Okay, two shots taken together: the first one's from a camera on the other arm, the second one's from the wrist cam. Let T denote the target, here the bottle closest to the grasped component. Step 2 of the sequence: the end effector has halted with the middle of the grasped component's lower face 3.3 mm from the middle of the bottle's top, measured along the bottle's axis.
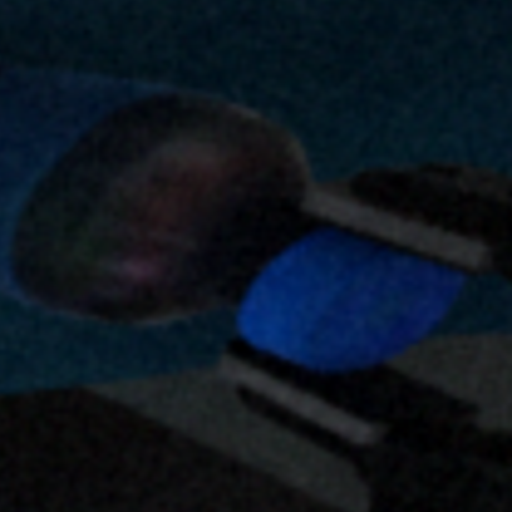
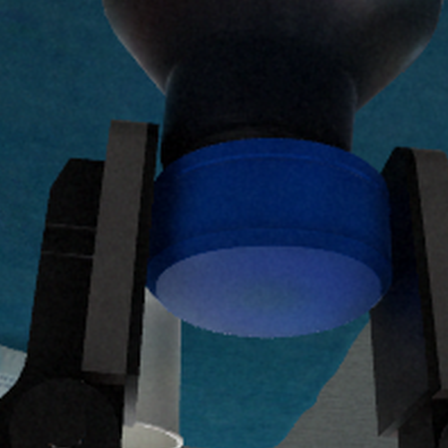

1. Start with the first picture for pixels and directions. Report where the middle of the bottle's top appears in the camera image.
[317, 267]
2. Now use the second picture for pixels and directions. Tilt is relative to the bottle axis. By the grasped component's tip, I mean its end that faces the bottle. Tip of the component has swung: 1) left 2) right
1
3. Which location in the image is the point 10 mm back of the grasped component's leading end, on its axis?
[270, 264]
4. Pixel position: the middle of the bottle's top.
[253, 175]
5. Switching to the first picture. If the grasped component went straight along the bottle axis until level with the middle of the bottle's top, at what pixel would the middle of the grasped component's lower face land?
[306, 279]
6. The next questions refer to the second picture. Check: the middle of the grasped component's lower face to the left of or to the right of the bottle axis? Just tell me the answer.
Right
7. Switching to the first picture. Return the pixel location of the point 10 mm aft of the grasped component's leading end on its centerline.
[366, 302]
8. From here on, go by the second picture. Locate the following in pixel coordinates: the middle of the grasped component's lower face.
[269, 202]
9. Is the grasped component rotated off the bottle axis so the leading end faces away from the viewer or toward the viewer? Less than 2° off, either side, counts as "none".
none
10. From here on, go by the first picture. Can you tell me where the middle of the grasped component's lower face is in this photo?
[320, 284]
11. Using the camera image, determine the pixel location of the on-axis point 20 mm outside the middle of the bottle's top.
[413, 296]
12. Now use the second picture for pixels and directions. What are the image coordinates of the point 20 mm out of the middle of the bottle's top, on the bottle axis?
[240, 301]
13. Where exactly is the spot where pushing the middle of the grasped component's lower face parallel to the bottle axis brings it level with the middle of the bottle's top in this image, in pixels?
[270, 183]
